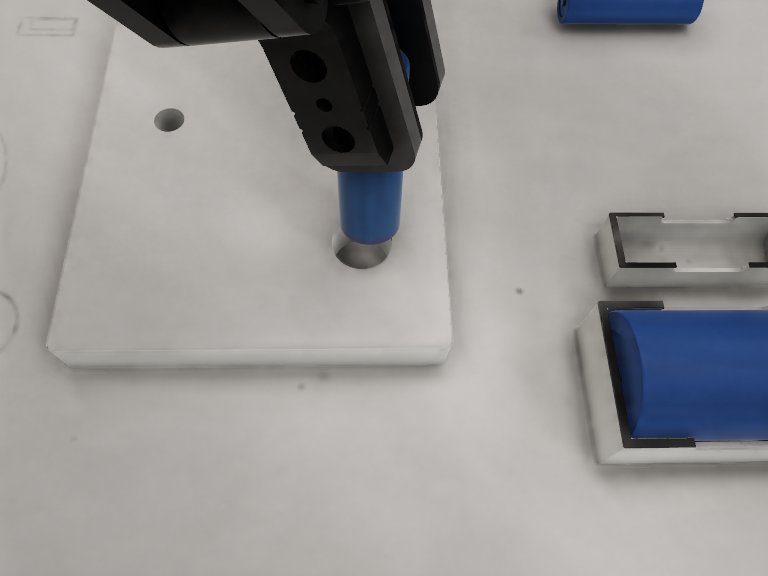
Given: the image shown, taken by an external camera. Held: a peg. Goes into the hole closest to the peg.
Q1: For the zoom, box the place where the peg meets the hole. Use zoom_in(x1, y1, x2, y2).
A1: zoom_in(300, 140, 460, 300)
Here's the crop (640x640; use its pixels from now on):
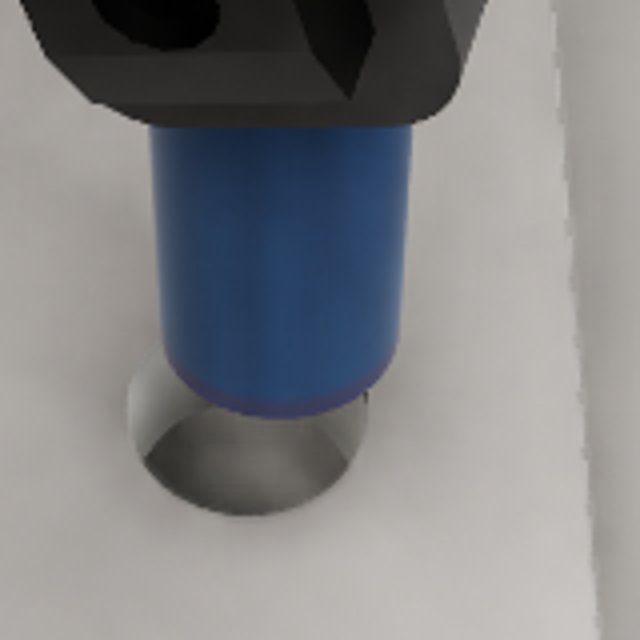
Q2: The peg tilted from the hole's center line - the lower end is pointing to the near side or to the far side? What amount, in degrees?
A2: Near side, 8.8 deg
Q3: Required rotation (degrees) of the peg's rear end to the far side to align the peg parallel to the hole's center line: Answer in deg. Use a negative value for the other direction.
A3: -8.8
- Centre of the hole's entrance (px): [247, 408]
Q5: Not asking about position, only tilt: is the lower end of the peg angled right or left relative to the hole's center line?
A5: Right
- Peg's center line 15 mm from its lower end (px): [278, 171]
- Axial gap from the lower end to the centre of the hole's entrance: 12.4 mm
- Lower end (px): [280, 329]
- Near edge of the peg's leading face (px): [277, 424]
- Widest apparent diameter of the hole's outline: 239 px
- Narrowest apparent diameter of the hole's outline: 206 px
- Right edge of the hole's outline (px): [366, 412]
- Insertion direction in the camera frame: [-0.04, 0.43, 0.90]
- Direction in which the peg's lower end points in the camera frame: [-0.01, 0.57, 0.82]
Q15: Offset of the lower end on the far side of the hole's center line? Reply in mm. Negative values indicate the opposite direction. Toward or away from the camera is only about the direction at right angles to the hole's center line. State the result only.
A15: -0.9
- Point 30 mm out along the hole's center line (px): [250, 161]
